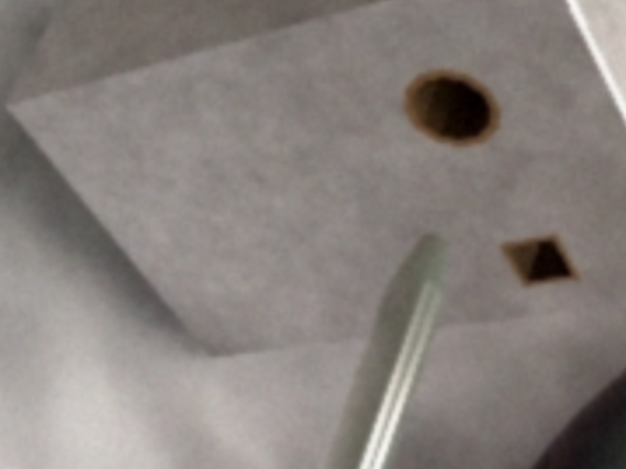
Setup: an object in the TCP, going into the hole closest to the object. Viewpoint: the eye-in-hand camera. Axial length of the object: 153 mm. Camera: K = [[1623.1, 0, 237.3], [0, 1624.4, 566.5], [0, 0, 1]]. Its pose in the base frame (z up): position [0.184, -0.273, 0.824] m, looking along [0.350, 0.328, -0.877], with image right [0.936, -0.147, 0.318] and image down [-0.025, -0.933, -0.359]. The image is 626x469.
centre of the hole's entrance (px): (451, 109)
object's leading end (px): (433, 243)
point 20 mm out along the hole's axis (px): (386, 277)
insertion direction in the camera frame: [0.33, -0.83, 0.46]
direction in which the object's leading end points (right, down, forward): [0.31, -0.83, 0.46]
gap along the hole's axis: 17 mm
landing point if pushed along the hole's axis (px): (488, 97)

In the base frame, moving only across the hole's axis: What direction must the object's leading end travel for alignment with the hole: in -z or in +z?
-z

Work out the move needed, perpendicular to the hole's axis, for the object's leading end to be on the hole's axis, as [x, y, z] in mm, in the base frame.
[-1.8, 1.0, -3.3]

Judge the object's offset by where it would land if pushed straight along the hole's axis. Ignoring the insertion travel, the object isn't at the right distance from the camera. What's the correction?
Move it farther from the camera.

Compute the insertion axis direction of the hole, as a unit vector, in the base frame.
[0.49, 0.87, 0.00]
